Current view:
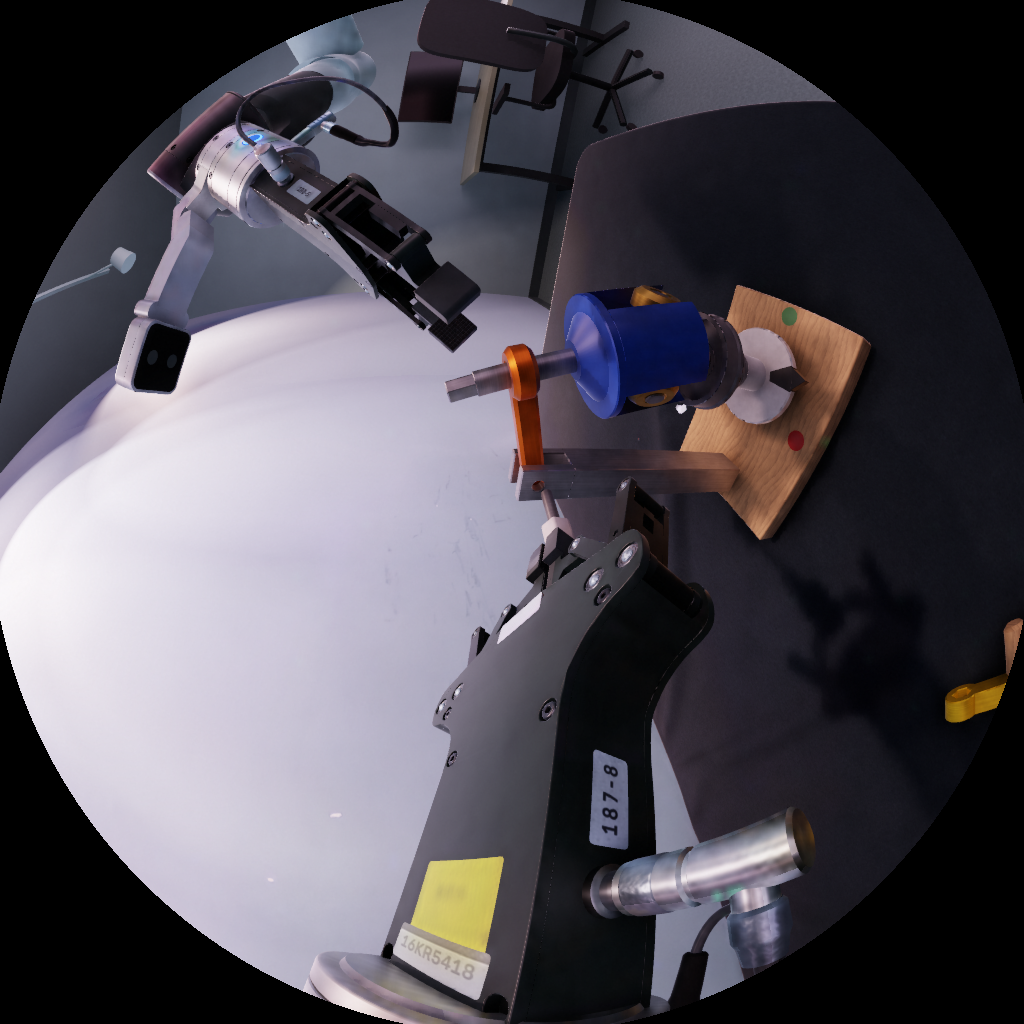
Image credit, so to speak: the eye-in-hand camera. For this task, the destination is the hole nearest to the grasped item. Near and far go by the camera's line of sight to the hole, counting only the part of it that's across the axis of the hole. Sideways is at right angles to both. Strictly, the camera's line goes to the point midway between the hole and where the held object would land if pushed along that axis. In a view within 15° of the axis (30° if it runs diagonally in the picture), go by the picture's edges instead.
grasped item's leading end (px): [546, 493]
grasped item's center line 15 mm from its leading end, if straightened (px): [555, 511]
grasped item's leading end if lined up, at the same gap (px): [540, 491]
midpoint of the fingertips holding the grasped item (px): [561, 549]
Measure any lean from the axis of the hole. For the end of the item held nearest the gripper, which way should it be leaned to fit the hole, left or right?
right
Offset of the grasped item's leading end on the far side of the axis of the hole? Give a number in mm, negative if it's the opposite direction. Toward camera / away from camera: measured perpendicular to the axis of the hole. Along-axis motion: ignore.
3.1
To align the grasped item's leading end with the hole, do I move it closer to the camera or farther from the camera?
closer
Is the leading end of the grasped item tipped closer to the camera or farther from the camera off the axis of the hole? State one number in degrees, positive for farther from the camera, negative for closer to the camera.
8.2
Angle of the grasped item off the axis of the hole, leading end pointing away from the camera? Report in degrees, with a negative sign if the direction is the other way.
8.2
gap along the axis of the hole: 4.2 mm
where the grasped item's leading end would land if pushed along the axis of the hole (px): [543, 488]
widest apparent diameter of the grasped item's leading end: 11 px
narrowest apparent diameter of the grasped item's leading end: 9 px
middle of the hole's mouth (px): [538, 486]
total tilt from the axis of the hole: 10.0°
